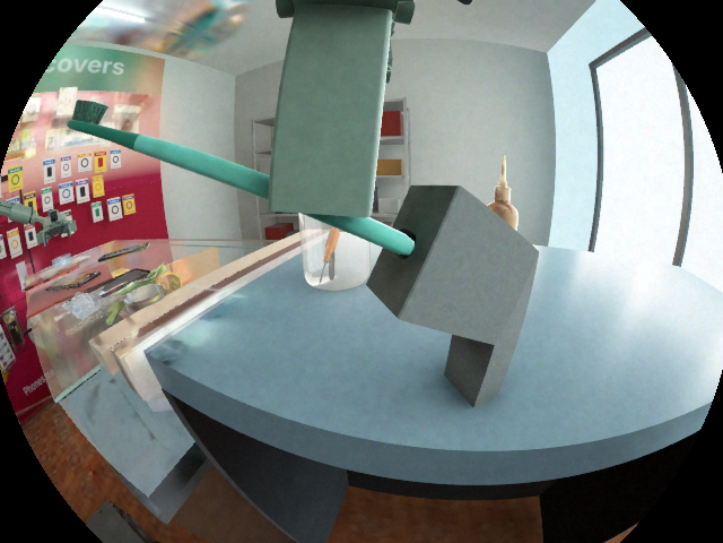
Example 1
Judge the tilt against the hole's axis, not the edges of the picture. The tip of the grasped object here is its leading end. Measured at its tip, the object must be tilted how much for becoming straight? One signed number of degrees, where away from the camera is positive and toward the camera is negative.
+16°
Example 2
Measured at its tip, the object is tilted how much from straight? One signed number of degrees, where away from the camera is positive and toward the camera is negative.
-16°
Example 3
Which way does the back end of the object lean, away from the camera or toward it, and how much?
Away from the camera, 16 degrees.
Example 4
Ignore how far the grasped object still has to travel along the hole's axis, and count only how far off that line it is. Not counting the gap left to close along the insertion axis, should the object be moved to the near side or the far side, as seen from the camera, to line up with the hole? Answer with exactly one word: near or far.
far
